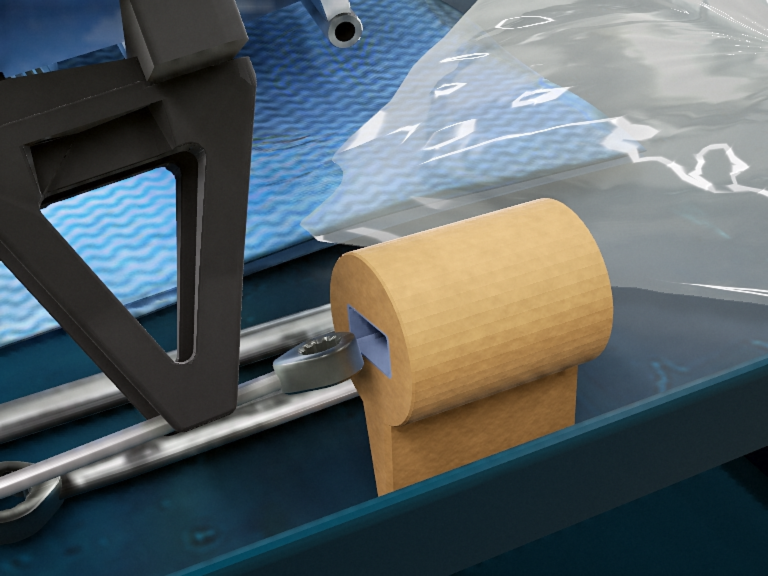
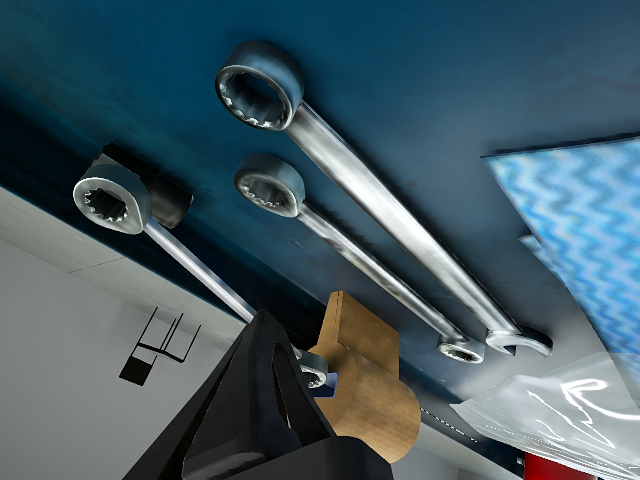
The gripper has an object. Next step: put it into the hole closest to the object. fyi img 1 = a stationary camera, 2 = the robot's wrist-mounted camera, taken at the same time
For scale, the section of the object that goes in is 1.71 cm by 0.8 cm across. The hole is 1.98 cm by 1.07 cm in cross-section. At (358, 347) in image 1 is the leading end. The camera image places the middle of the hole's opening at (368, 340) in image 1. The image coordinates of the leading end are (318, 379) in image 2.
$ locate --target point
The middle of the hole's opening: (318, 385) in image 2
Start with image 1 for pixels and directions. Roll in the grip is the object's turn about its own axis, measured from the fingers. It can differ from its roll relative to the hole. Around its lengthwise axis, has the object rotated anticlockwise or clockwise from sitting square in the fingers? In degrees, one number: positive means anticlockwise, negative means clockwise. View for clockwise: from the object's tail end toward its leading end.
-10
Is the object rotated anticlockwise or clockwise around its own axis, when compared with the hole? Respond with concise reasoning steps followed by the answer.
Across its leading end, its midline runs from (353, 332) to (363, 363)
Matched to the hole, that would run from (354, 333) to (361, 361)
So it's rolled about 14° anticlockwise
Answer: anticlockwise
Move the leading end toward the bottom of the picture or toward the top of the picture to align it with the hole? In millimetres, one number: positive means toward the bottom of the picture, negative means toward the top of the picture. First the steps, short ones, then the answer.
Leading end at (358, 347), hole at (368, 340)
Gap along the axis ≈ 2.3 mm
Pushed straight in, it lands at (366, 345)
Its miss has a component of 3.5 px toward the bottom of the picture
Scale that way ≈ 4.23 px/mm
Offset = 3.5 / 4.23 = 0.8 mm
Answer: -0.8
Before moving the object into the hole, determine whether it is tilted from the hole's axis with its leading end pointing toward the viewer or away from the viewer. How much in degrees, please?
toward, 8 degrees
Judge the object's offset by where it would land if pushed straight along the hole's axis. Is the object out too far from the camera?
Yes
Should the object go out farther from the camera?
No
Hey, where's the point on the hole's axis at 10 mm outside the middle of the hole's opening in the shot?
(330, 352)
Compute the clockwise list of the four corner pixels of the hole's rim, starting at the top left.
(348, 305), (386, 336), (390, 377), (352, 344)
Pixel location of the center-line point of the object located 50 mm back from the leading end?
(157, 426)
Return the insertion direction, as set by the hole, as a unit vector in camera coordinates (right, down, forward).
[0.88, -0.26, 0.39]
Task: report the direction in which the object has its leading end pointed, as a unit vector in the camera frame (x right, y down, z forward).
[0.90, -0.35, 0.25]
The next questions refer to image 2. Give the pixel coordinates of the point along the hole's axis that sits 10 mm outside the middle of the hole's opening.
(304, 377)
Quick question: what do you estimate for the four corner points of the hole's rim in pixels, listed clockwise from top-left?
(305, 374), (337, 372), (333, 396), (300, 397)
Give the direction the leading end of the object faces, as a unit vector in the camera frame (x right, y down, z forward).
[0.54, 0.65, 0.54]
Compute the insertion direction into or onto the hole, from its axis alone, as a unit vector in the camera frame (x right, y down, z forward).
[0.64, 0.53, 0.56]
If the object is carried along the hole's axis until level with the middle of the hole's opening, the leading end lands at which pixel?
(321, 381)
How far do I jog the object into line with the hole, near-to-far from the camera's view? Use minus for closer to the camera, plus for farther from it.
+0.6 mm
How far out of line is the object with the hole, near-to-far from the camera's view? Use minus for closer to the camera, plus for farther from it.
-0.6 mm
